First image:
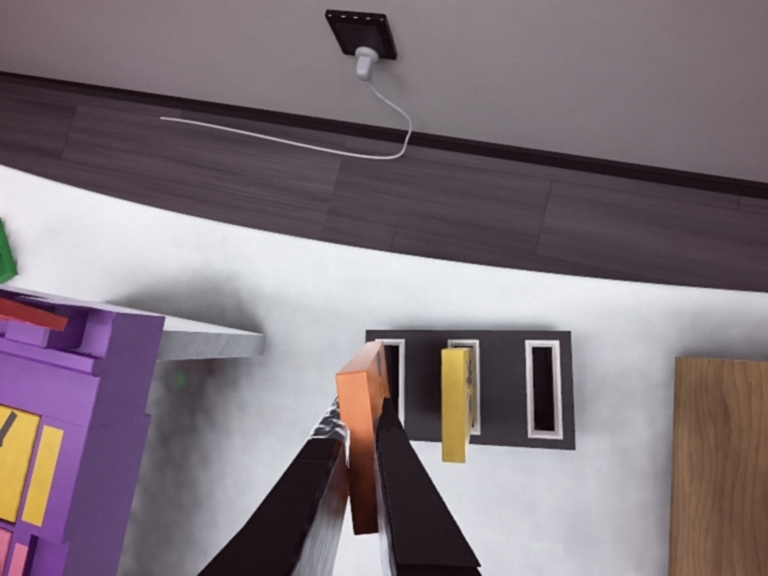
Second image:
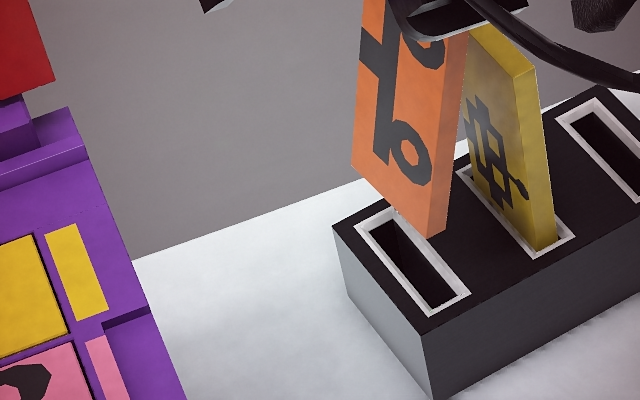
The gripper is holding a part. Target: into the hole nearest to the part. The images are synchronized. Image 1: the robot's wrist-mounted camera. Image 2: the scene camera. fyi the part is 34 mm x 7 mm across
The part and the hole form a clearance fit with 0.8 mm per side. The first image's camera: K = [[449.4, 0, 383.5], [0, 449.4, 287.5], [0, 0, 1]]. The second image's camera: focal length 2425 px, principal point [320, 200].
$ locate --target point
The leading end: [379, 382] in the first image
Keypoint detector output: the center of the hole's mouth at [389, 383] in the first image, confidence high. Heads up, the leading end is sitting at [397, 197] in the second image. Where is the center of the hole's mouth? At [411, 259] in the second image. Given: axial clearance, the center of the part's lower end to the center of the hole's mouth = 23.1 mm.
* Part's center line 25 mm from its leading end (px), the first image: [376, 393]
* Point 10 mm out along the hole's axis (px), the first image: [384, 385]
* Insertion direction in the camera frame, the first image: [0.22, 0.12, 0.97]
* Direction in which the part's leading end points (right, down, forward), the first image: [0.03, 0.05, 1.00]
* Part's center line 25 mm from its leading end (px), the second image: [404, 131]
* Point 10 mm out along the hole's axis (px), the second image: [406, 235]
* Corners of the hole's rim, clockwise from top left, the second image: [361, 226], [393, 210], [462, 292], [429, 310]
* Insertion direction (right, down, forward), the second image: [0.16, 0.66, 0.73]
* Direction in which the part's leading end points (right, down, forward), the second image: [-0.04, 0.69, 0.72]
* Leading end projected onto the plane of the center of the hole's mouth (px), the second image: [408, 252]
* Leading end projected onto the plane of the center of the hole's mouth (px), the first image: [391, 378]
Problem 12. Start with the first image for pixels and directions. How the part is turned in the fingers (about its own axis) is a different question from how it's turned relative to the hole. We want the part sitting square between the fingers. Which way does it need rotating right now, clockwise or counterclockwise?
It needs rotating clockwise, by 8°.
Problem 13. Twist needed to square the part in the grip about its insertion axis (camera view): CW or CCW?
CW
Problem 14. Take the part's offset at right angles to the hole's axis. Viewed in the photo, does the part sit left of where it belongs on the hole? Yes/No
No
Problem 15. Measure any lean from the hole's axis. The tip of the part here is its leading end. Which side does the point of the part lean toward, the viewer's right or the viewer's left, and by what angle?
The viewer's left, 11°
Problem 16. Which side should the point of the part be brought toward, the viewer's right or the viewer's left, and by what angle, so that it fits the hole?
The viewer's right, 11°
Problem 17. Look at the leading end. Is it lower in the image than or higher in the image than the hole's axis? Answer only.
Higher
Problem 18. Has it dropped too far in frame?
No
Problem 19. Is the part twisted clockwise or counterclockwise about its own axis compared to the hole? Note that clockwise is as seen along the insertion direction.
Counterclockwise
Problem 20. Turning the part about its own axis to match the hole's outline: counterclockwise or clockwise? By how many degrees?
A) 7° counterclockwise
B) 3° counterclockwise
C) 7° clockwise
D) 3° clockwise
C
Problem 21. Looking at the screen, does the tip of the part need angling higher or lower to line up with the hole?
Lower
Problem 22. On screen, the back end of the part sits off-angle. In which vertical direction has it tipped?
Down
